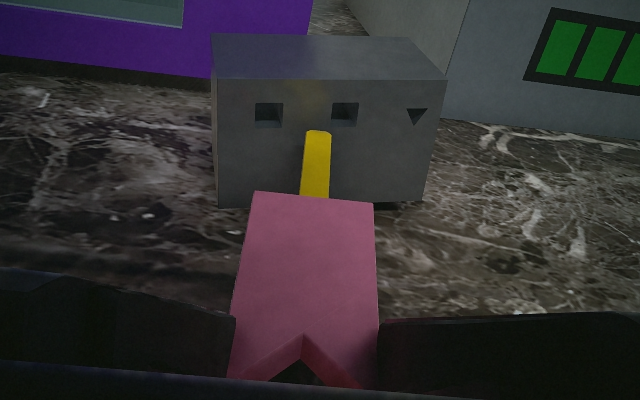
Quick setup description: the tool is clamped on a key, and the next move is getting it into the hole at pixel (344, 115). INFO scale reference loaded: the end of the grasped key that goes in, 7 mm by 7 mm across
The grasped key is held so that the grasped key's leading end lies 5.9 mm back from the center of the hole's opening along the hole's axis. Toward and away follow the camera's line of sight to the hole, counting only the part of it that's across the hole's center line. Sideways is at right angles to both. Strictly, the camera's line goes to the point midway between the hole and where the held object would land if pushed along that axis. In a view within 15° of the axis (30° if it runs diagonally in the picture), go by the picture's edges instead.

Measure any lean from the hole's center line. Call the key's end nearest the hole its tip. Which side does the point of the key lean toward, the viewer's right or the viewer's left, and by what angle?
The viewer's right, 14°
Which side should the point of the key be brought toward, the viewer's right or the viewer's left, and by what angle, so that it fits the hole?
The viewer's left, 14°
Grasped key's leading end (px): x=317, y=137
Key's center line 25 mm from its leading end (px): x=313, y=193
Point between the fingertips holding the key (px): x=301, y=351
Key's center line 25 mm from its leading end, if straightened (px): x=338, y=185
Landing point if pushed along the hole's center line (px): x=313, y=127
